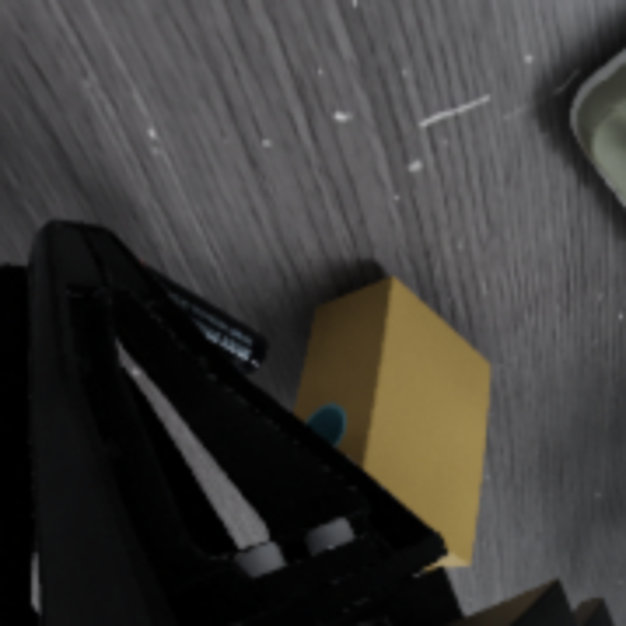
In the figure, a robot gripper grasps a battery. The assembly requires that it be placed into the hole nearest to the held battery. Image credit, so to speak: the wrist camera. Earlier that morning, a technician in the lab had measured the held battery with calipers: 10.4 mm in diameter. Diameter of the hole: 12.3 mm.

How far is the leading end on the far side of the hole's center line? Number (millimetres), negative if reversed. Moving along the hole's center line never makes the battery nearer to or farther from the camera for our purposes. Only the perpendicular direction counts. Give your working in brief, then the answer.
Leading end at [252, 355], hole at [321, 432]
Gap along the axis ≈ 26.7 mm
Pushed straight in, it lands at [335, 413]
Its miss has a component of 0.6 px toward the camera
Scale that way ≈ 2.74 px/mm
Offset = 0.6 / 2.74 = 0.2 mm
So: -0.2

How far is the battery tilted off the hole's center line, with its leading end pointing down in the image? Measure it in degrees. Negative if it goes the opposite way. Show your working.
Leading end at [252, 355]
10 mm back along its center line: [217, 335]
If it were straight, that would be at [217, 331]
The difference has a component of 3.7 px down in the image
At about 5.01 px/mm, that's 3.7 / 5.01 = 0.7 mm
Its back end leans asin(0.7 / 10) = 4° that way, so its leading end points up in the image
So: -4

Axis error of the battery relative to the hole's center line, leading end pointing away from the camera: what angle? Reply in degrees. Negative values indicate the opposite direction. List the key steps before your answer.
If it were straight, the battery would be seen about 59° from end-on
It's seen about 53° from end-on
Its back end leans 59 - 53 = 6° toward the camera, so its leading end points away from the camera
So: 6

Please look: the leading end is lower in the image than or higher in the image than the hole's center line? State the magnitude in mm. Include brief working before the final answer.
Leading end at [252, 355], hole at [321, 432]
Gap along the axis ≈ 26.7 mm
Pushed straight in, it lands at [335, 413]
Its miss has a component of 22.6 px up in the image
Scale that way ≈ 4.51 px/mm
Offset = 22.6 / 4.51 = 5.0 mm
So: Higher, 5.0 mm
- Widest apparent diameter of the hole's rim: 55 px
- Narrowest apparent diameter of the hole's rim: 33 px
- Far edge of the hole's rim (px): [308, 422]
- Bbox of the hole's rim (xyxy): [301, 407, 342, 457]
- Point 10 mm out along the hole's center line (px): [292, 411]
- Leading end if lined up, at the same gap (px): [238, 375]
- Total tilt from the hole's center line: 7 degrees
